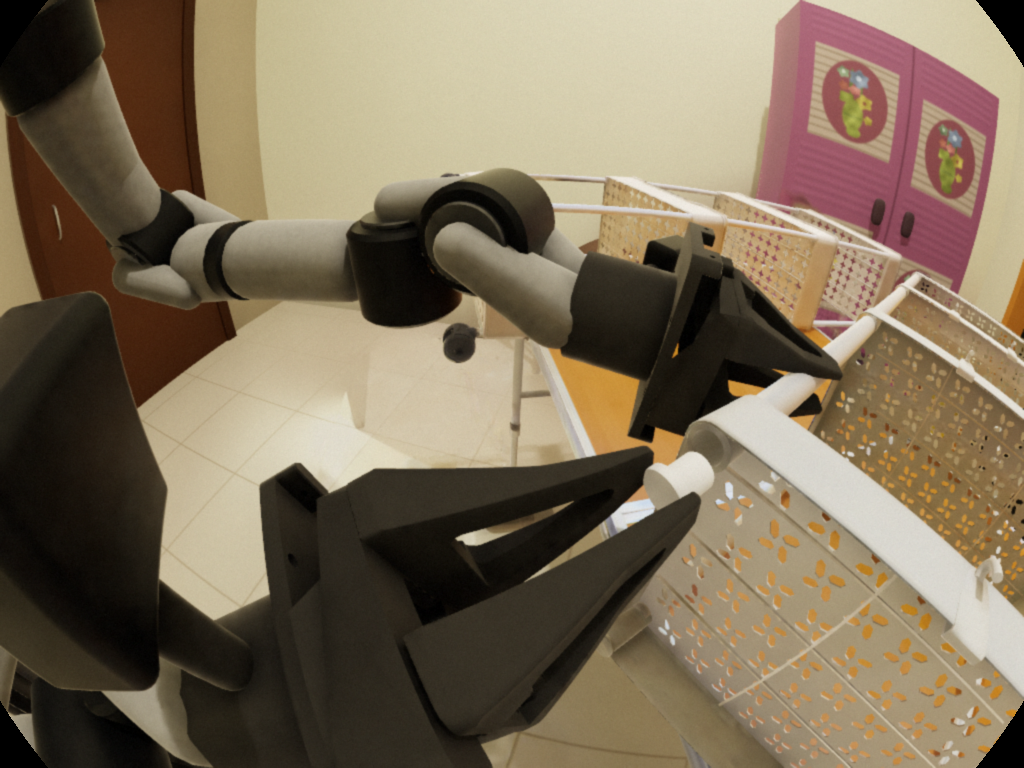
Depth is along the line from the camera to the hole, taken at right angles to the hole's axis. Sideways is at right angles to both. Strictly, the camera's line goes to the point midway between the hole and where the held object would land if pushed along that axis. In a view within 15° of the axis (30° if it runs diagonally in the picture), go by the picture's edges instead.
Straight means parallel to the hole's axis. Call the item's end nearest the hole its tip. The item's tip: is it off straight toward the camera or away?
Toward, by 14°.

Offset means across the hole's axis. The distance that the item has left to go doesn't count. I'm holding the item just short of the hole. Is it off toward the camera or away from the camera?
It's off toward the camera.
